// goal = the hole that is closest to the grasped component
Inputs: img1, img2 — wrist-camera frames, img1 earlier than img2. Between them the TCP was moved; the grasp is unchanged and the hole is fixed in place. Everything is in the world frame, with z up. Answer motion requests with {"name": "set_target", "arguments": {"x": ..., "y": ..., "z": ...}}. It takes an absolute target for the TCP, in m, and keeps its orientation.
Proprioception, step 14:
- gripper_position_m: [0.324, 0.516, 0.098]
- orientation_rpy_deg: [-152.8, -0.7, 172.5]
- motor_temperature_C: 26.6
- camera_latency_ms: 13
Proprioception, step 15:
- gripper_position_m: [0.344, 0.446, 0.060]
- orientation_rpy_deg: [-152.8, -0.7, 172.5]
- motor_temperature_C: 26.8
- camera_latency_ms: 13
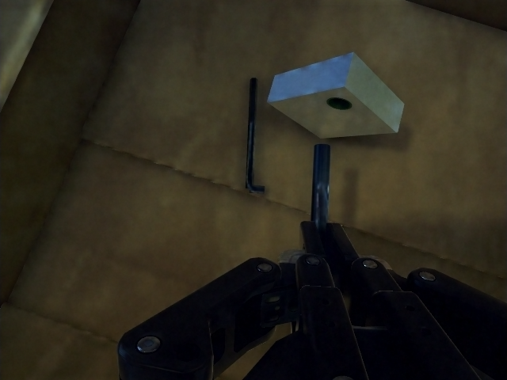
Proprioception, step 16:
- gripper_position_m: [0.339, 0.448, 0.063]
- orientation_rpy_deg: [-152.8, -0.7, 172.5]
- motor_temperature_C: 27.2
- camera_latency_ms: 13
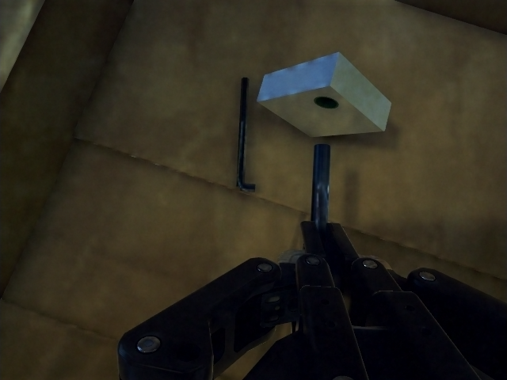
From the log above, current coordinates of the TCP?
[0.339, 0.448, 0.063]
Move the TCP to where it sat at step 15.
{"name": "set_target", "arguments": {"x": 0.344, "y": 0.446, "z": 0.060}}
